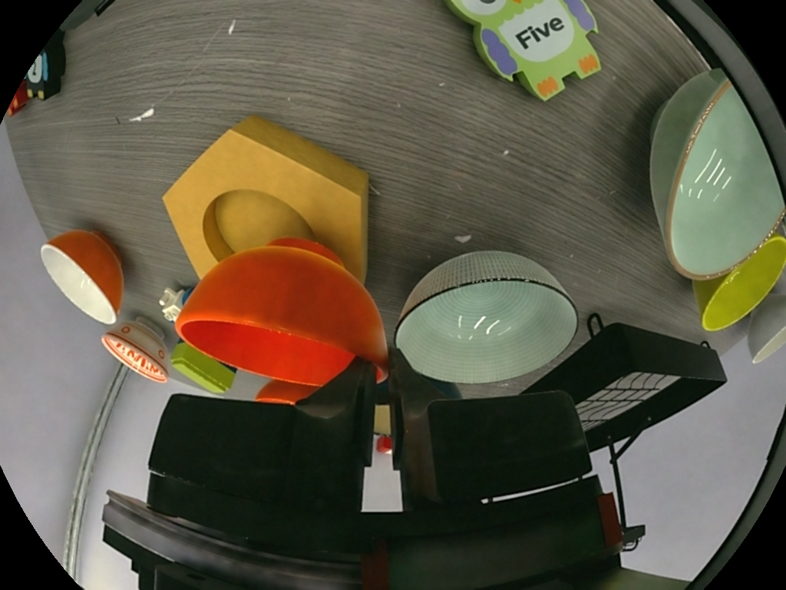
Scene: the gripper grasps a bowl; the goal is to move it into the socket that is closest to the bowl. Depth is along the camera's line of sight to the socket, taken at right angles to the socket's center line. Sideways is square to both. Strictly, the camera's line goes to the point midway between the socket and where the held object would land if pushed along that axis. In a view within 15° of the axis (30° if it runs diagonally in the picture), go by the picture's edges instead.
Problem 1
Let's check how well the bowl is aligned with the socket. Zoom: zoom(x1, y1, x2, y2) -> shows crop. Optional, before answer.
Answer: zoom(160, 100, 540, 480)
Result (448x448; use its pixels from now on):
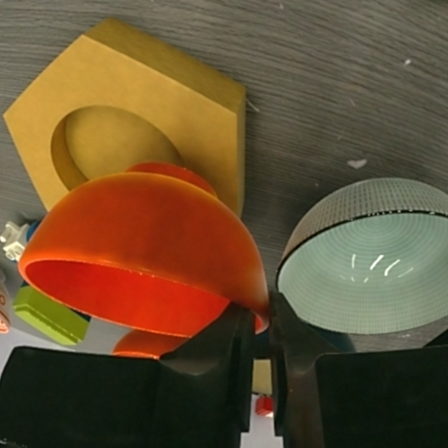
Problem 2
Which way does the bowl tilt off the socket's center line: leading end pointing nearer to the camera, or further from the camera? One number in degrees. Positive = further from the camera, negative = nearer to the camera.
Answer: -10
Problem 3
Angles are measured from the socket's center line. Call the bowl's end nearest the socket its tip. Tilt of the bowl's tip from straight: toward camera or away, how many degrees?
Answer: Toward, 10°
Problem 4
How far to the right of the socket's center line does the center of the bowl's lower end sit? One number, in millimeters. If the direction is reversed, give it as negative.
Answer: +29.1
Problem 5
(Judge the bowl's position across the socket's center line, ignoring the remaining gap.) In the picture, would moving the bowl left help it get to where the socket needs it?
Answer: Yes
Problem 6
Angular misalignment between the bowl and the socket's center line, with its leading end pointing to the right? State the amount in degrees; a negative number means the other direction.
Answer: -7
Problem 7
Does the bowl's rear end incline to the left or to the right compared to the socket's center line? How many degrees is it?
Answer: right, 7 degrees
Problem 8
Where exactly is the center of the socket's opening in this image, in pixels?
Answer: (115, 172)
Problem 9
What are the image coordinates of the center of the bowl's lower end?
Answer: (167, 193)
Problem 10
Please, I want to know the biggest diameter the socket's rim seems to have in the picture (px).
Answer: 150 px
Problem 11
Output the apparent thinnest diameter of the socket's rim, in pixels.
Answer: 105 px
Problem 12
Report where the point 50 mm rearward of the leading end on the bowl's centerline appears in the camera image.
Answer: (144, 289)
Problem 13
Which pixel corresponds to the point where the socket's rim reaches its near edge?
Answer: (140, 116)
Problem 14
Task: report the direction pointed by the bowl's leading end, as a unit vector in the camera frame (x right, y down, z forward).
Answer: [0.07, -0.88, 0.47]
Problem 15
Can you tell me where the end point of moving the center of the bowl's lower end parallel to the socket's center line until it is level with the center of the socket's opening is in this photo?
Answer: (170, 186)
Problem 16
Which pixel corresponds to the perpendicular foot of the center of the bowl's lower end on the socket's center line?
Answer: (111, 179)
